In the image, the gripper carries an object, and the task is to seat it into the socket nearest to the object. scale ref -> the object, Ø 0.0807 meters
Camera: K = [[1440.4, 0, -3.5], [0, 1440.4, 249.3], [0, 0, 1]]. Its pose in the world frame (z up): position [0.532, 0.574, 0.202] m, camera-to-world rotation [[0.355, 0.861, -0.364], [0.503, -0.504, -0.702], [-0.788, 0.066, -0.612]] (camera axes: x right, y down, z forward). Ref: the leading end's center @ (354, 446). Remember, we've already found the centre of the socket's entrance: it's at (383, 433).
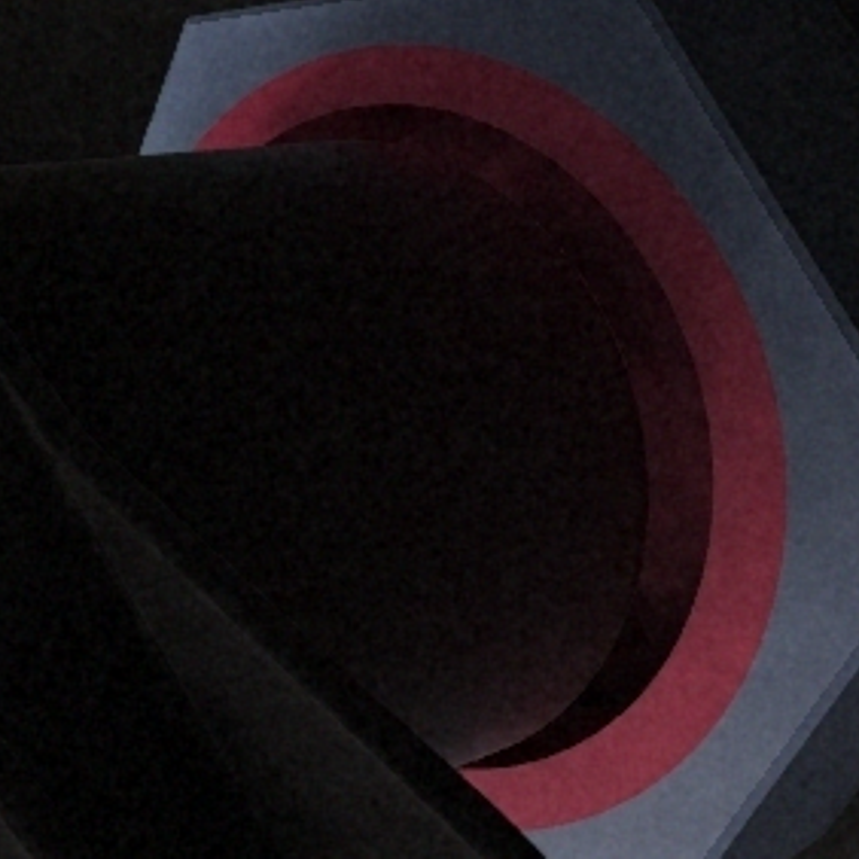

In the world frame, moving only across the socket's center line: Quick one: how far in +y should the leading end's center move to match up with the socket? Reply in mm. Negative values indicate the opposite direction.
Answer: 3.9
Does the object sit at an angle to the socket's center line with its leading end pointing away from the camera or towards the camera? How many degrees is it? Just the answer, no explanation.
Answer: 1.2° away
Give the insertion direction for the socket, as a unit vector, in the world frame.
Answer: [0.00, 0.00, -1.00]
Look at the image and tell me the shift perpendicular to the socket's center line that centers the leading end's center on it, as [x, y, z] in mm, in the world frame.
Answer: [0.2, 3.9, 0.0]
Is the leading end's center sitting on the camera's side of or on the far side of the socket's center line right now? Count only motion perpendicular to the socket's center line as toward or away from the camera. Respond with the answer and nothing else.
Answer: Far side
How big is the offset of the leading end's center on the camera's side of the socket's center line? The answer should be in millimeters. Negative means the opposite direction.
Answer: -3.8
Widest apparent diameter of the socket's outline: 680 px
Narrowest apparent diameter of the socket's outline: 539 px
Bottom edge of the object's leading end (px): (437, 760)
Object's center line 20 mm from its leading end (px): (253, 468)
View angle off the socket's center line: 38.7°
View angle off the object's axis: 38.7°
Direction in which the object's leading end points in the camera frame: [0.78, -0.05, 0.62]
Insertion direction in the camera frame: [0.79, -0.07, 0.61]
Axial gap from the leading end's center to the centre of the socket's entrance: 1.7 mm
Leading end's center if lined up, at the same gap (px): (375, 435)
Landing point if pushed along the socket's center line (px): (362, 444)
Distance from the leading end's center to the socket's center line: 3.9 mm
